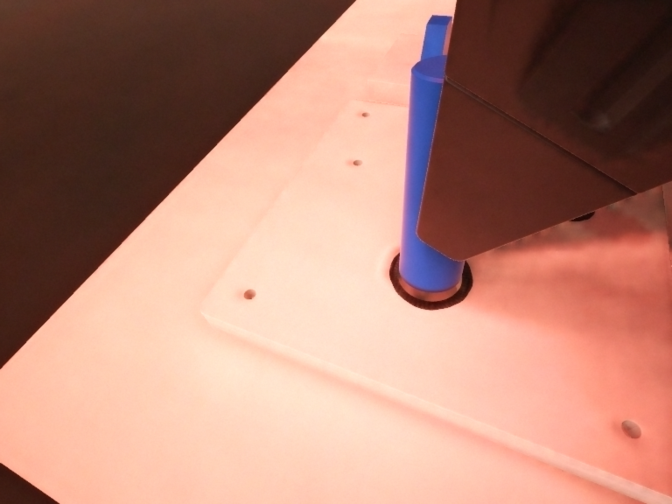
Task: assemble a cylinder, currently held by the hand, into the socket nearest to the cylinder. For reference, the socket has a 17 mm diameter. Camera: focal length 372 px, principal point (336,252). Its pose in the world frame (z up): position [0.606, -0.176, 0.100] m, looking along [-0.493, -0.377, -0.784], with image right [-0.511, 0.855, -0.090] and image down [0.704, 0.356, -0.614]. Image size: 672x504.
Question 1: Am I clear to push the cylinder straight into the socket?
Not yet. Tilt the cylinder's back end 10.5 degrees to the near side, pivoting on its lower end. Move the cylinder 2.0 mm to the far side. Then push it straight in.
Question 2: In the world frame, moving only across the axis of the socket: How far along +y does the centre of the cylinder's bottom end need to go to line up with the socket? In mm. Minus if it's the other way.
-0.4
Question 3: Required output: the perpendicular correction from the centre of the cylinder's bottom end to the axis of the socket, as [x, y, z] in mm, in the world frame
[-1.9, -0.4, 0.0]
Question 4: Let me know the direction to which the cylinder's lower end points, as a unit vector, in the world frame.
[0.17, 0.08, -0.98]
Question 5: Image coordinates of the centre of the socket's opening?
(429,273)
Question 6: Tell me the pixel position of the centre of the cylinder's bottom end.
(429,271)
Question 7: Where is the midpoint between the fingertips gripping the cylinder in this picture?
(444,214)
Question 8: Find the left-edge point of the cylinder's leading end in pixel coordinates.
(399,266)
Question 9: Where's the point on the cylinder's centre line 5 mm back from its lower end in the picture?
(431,257)
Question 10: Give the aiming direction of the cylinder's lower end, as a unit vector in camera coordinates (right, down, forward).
[0.07, 0.75, 0.66]
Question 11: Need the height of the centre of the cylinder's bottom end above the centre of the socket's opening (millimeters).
3.9 mm
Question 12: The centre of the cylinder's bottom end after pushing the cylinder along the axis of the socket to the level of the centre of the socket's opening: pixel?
(428,279)
